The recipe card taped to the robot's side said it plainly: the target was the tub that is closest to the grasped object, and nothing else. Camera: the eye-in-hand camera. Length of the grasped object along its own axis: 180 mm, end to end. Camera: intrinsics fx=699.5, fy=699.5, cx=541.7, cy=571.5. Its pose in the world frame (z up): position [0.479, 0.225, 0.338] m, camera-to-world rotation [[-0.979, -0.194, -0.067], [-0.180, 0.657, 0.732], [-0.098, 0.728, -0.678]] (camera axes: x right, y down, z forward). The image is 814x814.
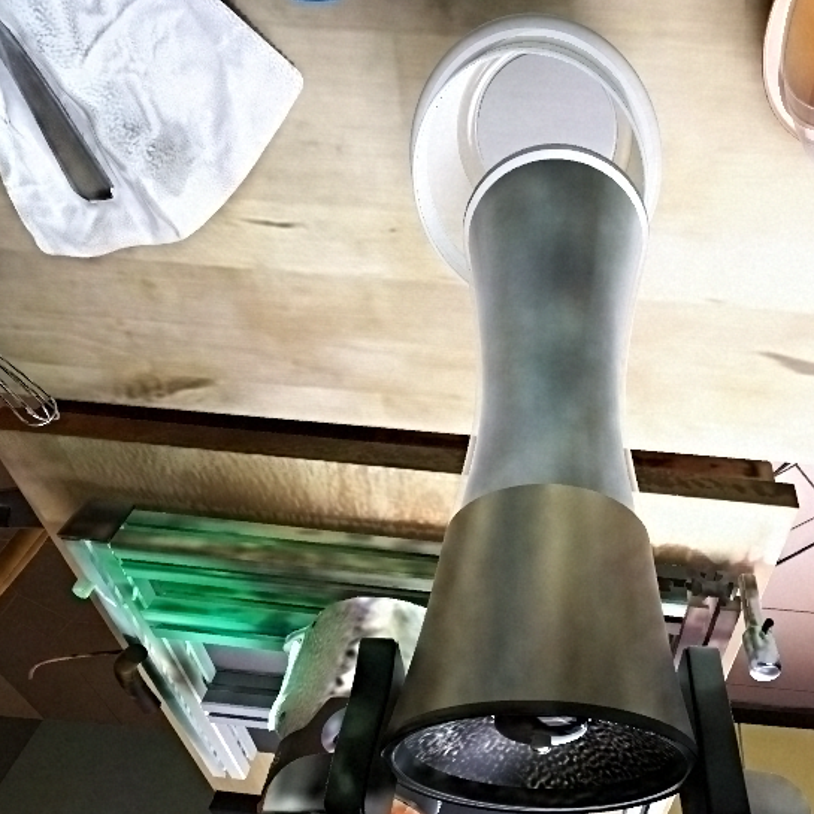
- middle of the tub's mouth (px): [528, 194]
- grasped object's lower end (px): [555, 240]
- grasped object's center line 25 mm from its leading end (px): [554, 285]
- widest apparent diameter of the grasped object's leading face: 186 px
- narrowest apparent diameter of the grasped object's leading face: 175 px
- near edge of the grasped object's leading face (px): [583, 146]
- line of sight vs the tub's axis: 19.8°
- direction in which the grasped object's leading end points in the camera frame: [0.03, -0.84, 0.55]
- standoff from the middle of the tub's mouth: 28 mm
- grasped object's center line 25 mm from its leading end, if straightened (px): [548, 272]
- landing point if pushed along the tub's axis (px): [562, 208]
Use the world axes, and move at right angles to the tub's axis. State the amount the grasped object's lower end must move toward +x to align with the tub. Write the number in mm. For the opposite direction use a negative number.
13
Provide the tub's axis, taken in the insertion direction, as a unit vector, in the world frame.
[0.00, 0.00, -1.00]
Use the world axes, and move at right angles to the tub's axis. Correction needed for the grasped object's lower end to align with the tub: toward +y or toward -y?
-y
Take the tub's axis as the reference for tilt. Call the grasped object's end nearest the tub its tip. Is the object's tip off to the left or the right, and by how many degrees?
The left, 6.4°
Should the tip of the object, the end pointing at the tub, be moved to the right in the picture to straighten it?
Yes
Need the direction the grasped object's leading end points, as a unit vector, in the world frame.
[0.10, -0.16, -0.98]
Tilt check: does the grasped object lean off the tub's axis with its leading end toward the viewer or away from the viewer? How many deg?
8.5° toward
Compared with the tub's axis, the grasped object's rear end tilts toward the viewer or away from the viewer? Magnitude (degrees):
8.5° away
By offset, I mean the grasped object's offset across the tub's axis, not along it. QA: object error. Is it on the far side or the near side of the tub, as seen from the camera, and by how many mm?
Far side, 1 mm
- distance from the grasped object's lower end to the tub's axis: 13 mm
